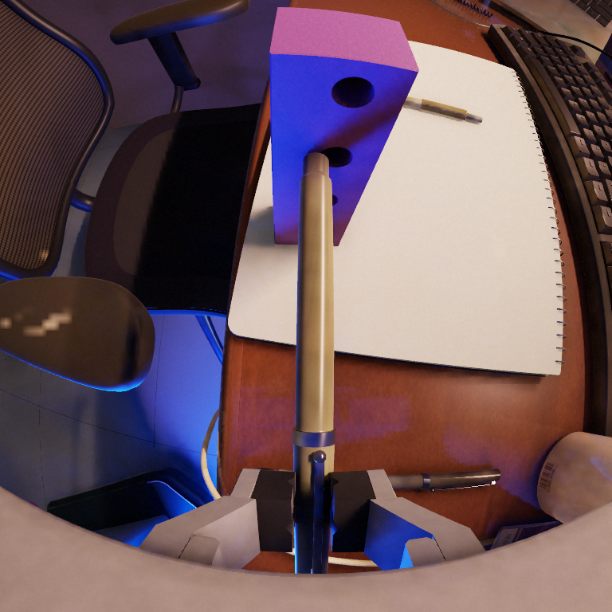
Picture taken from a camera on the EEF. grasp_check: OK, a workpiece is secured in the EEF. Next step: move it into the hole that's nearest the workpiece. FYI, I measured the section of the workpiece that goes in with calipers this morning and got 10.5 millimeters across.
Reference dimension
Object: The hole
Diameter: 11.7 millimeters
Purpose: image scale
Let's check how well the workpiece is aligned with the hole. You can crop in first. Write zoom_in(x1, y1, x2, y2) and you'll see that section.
zoom_in(220, 120, 360, 260)
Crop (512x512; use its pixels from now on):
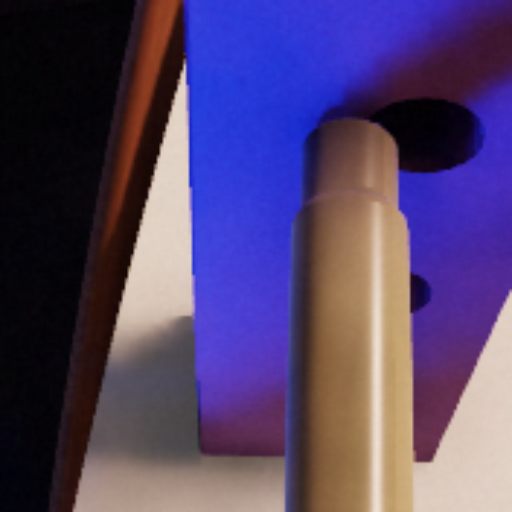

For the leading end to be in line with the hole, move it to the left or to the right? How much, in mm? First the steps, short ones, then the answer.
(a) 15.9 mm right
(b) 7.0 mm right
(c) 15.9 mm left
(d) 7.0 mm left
Leading end at x=349, y=144, hole at x=423, y=136
Gap along the axis ≈ 0.8 mm
Pushed straight in, it lands at x=349, y=138
Its miss has a component of 74.3 px to the left
Scale that way ≈ 10.59 px/mm
Offset = 74.3 / 10.59 = 7.0 mm
=> b

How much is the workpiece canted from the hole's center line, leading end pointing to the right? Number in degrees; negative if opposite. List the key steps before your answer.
Leading end at x=349, y=144
30 mm back along its center line: x=349, y=429
If it were straight, that would be at x=350, y=430
The difference has a component of 1.0 px to the left
At about 12.0 px/mm, that's 1.0 / 12.0 = 0.1 mm
Its rear end leans asin(0.1 / 30) = 0° that way
=> 0

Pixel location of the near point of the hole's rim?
x=424, y=97

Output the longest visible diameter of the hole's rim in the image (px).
125

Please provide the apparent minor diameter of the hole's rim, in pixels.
75
